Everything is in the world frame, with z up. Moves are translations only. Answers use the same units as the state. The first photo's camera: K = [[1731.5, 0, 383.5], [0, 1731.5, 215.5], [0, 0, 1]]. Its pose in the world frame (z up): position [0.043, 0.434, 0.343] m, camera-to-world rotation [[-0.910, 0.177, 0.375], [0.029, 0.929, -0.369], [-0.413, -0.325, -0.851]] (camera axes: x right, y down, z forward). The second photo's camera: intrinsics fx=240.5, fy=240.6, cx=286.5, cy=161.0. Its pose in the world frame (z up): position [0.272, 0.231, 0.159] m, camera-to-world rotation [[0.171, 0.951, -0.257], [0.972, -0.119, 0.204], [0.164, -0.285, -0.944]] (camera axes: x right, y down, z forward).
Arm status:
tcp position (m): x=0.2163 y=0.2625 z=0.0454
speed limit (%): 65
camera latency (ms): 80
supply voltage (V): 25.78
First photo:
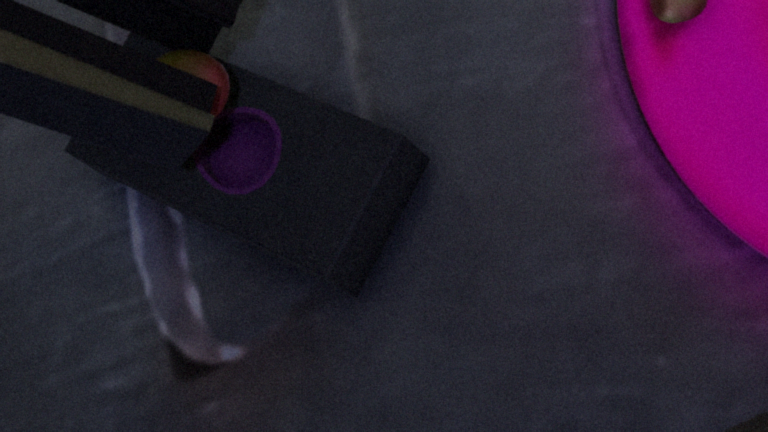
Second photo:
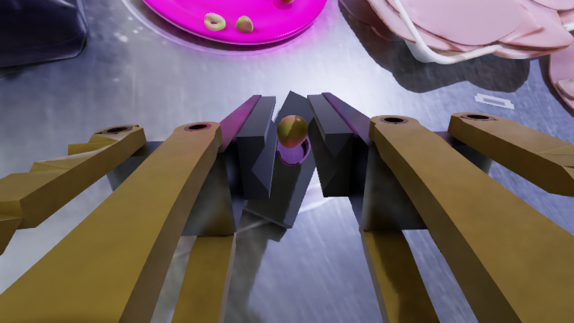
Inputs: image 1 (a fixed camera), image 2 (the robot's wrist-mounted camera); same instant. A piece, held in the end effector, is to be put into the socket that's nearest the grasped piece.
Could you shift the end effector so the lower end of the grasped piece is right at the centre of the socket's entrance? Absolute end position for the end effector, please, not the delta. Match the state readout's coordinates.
x=0.2171 y=0.2681 z=0.0232
